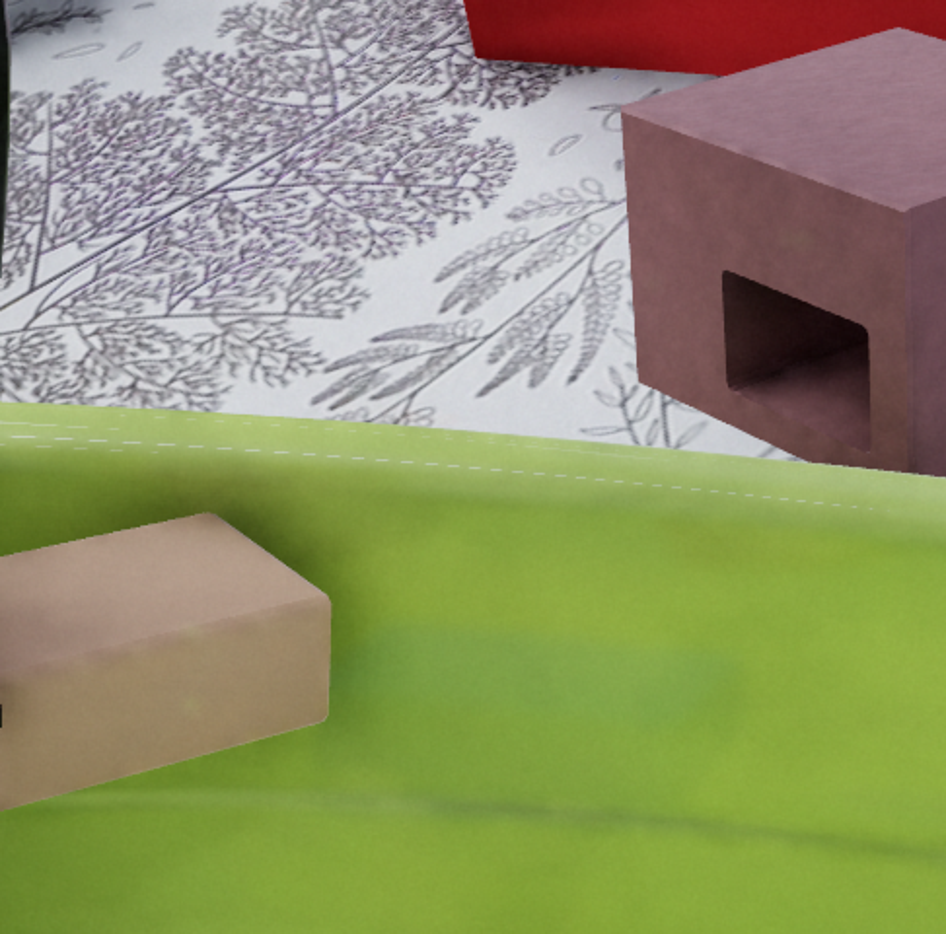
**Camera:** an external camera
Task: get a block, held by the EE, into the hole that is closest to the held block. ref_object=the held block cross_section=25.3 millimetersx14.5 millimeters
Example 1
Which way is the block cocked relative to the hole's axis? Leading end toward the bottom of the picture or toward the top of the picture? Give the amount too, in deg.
6 degrees down

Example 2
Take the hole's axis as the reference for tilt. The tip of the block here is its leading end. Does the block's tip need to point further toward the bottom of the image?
No

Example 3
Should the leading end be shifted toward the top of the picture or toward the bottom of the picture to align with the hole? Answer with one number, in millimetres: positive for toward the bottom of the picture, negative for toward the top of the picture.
-6.1

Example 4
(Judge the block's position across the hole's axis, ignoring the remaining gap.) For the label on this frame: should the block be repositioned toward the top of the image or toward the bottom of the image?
Top

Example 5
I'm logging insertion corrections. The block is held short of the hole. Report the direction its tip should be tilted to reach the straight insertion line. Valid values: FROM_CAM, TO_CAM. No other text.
TO_CAM

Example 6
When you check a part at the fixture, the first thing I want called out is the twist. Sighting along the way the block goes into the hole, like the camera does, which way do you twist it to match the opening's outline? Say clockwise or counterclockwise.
counterclockwise

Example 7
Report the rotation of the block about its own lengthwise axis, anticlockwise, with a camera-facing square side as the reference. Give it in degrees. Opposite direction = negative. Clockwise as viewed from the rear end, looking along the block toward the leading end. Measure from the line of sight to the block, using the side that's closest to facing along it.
-30

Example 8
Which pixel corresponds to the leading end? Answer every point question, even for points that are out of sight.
[271, 613]

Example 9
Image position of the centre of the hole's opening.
[794, 359]

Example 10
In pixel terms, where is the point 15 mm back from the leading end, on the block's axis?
[142, 644]

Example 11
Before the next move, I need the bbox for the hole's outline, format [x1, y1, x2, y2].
[721, 267, 871, 455]

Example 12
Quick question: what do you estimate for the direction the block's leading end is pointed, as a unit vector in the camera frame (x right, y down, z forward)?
[0.77, -0.18, 0.61]

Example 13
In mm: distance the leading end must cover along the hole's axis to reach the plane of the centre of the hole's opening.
75.4 mm

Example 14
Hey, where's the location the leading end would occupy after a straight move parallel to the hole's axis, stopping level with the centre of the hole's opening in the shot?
[812, 407]
